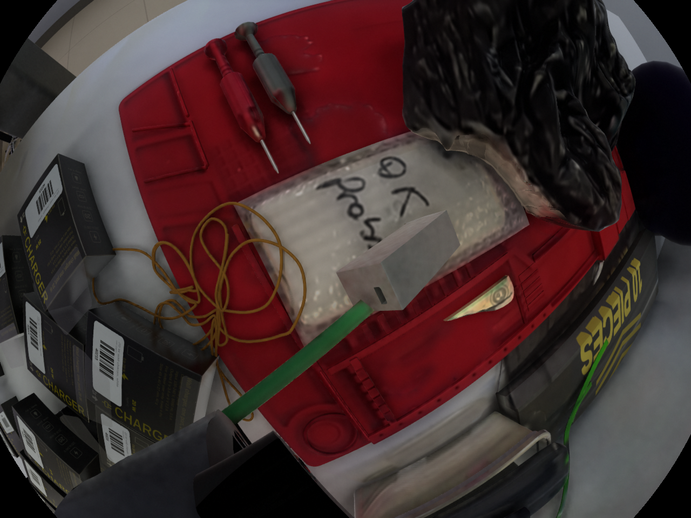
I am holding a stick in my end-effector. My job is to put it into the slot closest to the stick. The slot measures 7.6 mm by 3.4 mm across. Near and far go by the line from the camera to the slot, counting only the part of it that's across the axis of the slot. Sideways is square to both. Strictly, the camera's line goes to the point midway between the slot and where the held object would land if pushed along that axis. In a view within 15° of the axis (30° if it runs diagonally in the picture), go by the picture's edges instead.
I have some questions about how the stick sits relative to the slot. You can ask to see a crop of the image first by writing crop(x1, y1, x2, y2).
crop(310, 250, 410, 350)
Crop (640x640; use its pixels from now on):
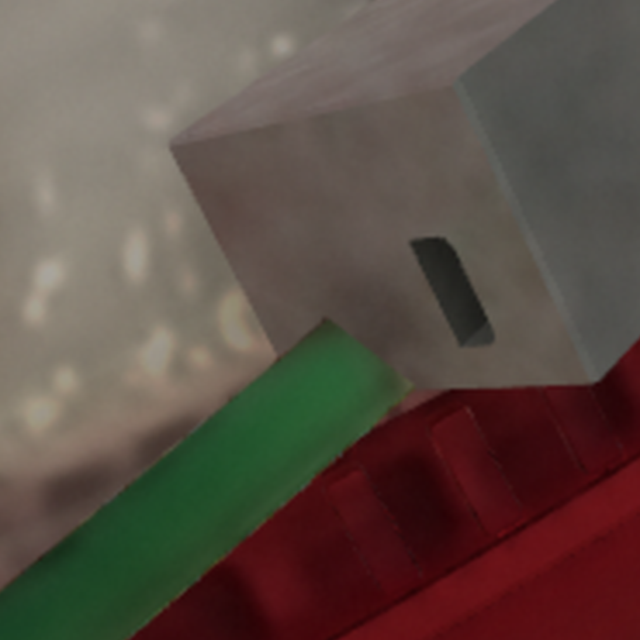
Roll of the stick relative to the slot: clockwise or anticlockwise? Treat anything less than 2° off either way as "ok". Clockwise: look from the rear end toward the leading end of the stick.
Anticlockwise
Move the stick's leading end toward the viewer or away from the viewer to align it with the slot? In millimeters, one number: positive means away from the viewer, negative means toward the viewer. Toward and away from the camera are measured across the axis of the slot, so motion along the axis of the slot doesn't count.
-6
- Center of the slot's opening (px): (454, 292)
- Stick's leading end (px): (378, 354)
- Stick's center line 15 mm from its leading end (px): (216, 493)
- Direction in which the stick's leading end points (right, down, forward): [0.65, -0.42, 0.63]
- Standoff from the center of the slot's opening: 3 mm
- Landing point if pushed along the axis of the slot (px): (406, 329)
